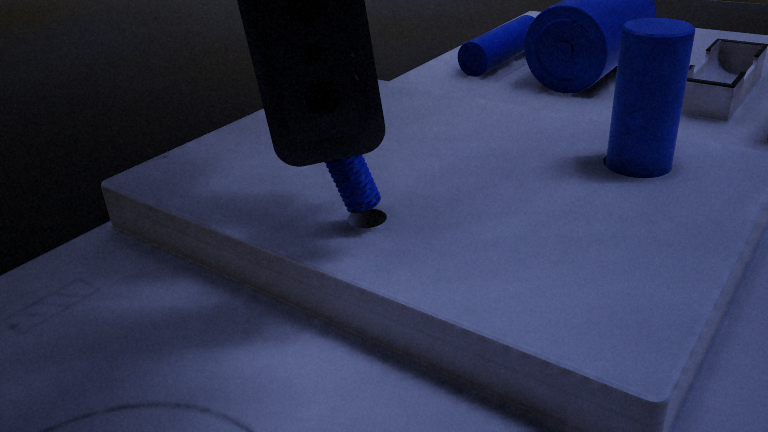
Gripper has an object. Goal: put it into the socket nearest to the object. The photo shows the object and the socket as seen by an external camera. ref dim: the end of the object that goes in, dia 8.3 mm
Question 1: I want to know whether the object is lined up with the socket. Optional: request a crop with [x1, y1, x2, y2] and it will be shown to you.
[300, 150, 430, 280]
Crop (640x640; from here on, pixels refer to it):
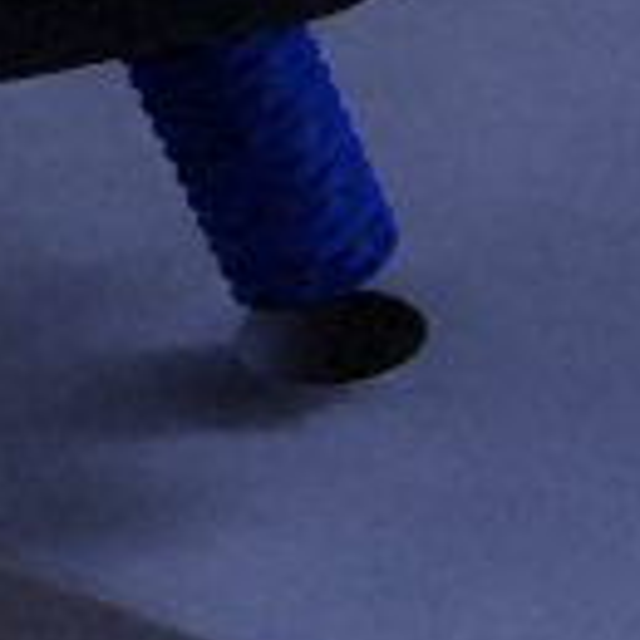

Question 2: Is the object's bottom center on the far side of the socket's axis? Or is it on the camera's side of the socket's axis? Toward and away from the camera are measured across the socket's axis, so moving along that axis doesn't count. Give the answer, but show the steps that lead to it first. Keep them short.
Bottom at (317, 266), socket at (329, 333)
Gap along the axis ≈ 5.6 mm
Pushed straight in, it lands at (325, 372)
Its miss has a component of 38.5 px towards the camera
Scale that way ≈ 10.62 px/mm
Offset = 38.5 / 10.62 = 3.6 mm
So: camera's side

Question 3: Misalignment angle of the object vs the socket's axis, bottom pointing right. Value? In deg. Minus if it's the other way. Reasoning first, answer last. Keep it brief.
Bottom at (317, 266)
10 mm back along its center line: (233, 84)
If it were straight, that would be at (302, 68)
The difference has a component of 70.2 px left
At about 22.55 px/mm, that's 70.2 / 22.55 = 3.1 mm
Its top leans asin(3.1 / 10) = 18° that way, so its bottom points right
So: 18
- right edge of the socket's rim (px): (424, 326)
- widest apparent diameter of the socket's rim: 189 px
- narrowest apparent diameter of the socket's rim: 93 px
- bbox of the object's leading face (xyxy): [234, 213, 401, 321]
